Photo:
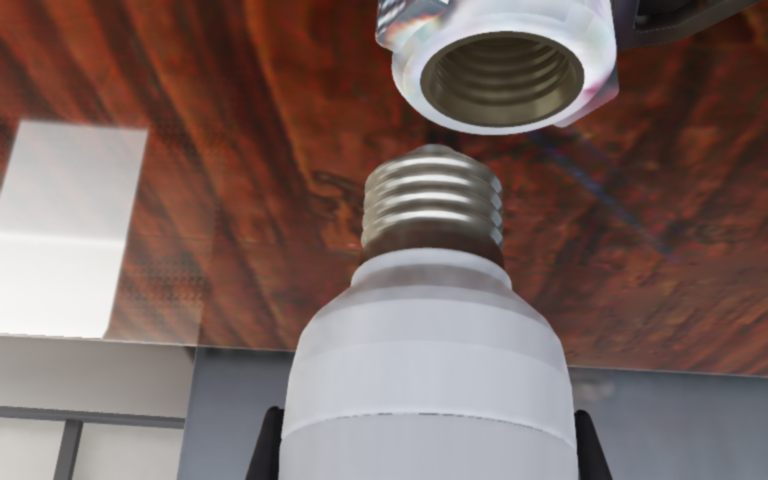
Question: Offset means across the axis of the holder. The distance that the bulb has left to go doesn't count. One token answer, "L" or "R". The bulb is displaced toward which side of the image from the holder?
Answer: L

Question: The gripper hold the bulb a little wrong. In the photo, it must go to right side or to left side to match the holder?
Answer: Right side

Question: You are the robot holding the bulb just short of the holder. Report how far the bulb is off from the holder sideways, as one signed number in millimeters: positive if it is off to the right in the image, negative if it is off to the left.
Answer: -13 mm

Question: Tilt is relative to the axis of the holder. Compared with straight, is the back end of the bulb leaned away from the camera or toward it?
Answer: Toward the camera

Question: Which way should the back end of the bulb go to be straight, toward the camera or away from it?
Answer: Away from the camera, by 3°.
